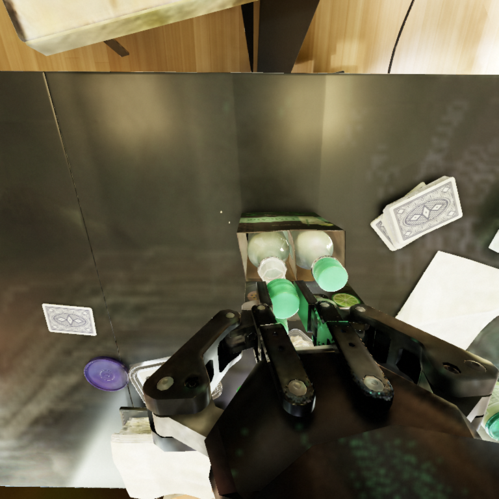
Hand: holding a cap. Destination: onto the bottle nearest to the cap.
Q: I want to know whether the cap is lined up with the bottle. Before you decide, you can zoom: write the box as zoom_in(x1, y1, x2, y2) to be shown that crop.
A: zoom_in(220, 240, 320, 340)
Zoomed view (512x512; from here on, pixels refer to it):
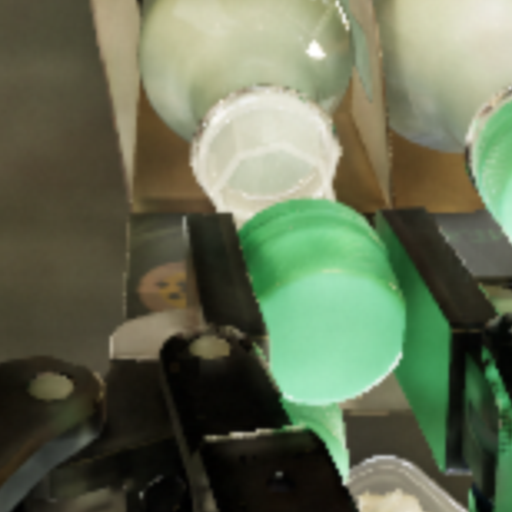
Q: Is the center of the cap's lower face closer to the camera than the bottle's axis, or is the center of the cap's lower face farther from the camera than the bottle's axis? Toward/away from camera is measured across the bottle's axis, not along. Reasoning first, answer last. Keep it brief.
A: Leading end at x=301, y=264, bottle at x=273, y=198
Gap along the axis ≈ 13.3 mm
Pushed straight on, it lands at x=292, y=222
Its miss has a component of 27.6 px farther from the camera
Scale that way ≈ 5.27 px/mm
Offset = 27.6 / 5.27 = 5.2 mm
Final answer: farther
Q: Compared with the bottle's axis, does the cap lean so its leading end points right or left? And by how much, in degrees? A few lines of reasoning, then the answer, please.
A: Leading end at x=301, y=264
10 mm back along its center line: x=313, y=304
If it were straight, that would be at x=309, y=300
The difference has a component of 3.2 px right
At about 6.75 px/mm, that's 3.2 / 6.75 = 0.5 mm
Its tail end leans asin(0.5 / 10) = 3° that way, so its leading end points left
Final answer: left, 3 deg
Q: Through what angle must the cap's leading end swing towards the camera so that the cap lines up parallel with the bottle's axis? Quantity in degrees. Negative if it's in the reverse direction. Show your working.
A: If it were straight, the cap would be seen about 32° from end-on
It's seen about 37° from end-on
Its tail end leans 37 - 32 = 5° farther from the camera, so its leading end points closer to the camera
Final answer: -5
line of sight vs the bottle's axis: 29 deg
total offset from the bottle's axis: 5.7 mm
